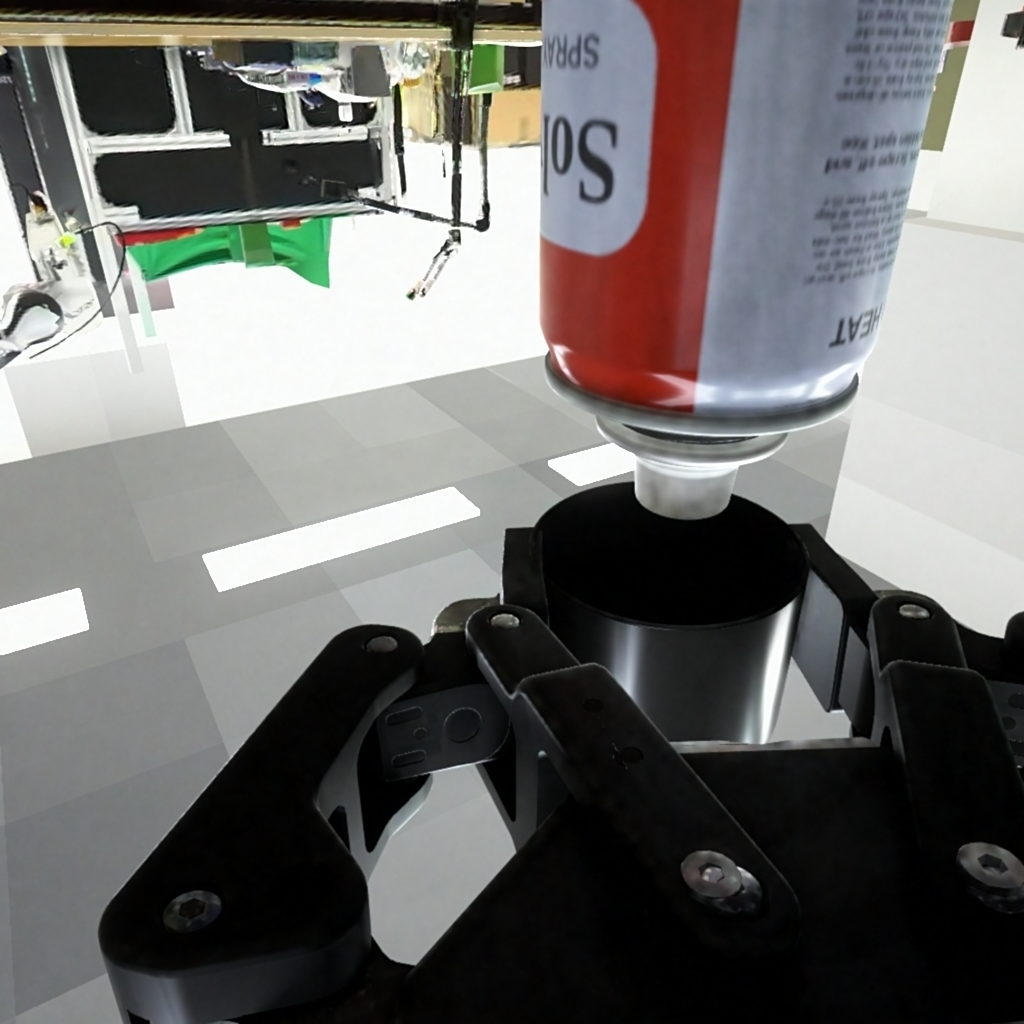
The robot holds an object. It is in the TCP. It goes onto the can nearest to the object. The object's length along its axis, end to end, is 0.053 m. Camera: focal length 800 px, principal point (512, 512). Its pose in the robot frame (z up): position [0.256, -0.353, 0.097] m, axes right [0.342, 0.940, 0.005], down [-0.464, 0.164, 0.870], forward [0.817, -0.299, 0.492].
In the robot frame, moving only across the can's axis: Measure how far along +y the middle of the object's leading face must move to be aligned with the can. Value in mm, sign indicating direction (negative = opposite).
2.4

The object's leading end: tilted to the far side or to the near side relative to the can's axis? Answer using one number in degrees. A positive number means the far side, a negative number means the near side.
-1

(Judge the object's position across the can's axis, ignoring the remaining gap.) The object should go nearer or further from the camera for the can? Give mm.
Nearer, 3.9 mm.

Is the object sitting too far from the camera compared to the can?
Yes

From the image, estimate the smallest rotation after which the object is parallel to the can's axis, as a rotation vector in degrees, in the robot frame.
[1, -1, 0]

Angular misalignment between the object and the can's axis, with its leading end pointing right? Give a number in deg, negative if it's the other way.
-1

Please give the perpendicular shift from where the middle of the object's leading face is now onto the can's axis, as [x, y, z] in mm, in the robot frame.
[-3.6, 2.4, 0.0]

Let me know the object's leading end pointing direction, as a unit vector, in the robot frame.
[-0.01, -0.01, -1.00]

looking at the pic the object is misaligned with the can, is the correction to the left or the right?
to the right

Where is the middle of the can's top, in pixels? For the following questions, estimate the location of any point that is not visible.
(681, 498)

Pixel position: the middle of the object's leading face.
(666, 543)

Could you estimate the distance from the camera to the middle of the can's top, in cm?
14.8 cm

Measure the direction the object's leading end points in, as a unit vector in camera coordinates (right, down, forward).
[-0.02, -0.87, -0.50]

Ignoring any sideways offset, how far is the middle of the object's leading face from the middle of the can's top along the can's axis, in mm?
12.0 mm

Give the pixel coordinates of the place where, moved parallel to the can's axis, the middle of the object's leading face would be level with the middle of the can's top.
(672, 488)

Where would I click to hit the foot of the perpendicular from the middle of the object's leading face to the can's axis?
(675, 554)
